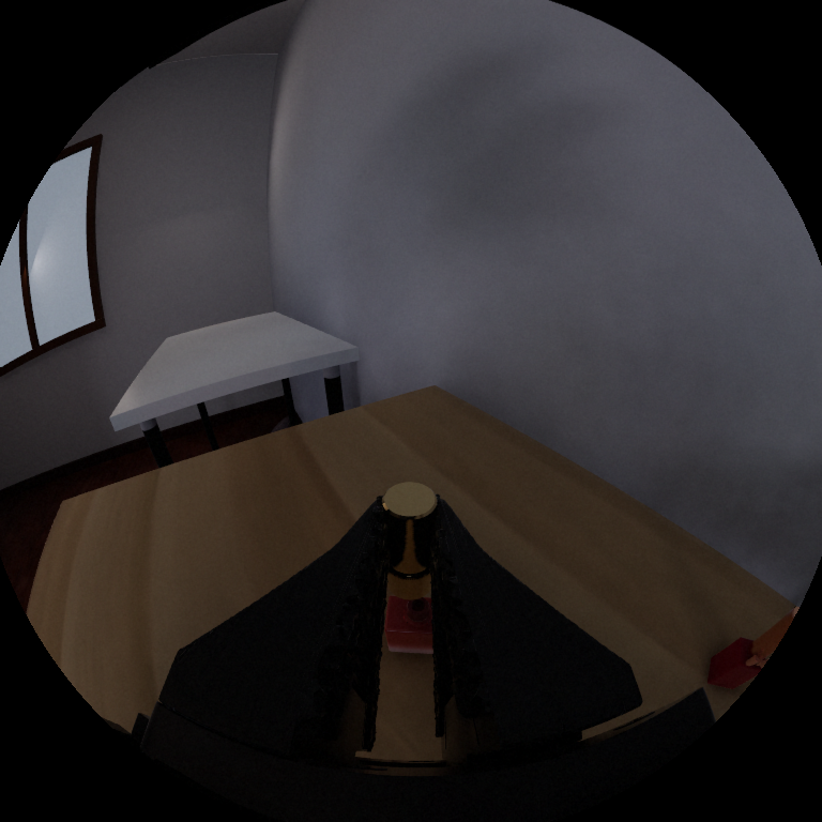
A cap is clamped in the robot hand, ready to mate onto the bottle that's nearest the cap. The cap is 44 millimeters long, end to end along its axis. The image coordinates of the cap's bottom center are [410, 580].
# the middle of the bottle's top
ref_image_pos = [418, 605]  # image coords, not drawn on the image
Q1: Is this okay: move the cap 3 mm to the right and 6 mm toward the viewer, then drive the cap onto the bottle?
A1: No. That move goes the wrong way. Move the cap 3 mm to the right and 6 mm away from the viewer. Then push it straight on.
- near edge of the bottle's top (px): [418, 614]
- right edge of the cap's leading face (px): [433, 580]
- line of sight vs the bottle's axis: 25 degrees
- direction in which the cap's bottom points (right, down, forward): [0.00, 0.89, 0.45]
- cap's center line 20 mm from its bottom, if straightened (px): [409, 550]
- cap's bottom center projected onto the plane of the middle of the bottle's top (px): [410, 615]
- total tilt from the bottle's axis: 1 degree
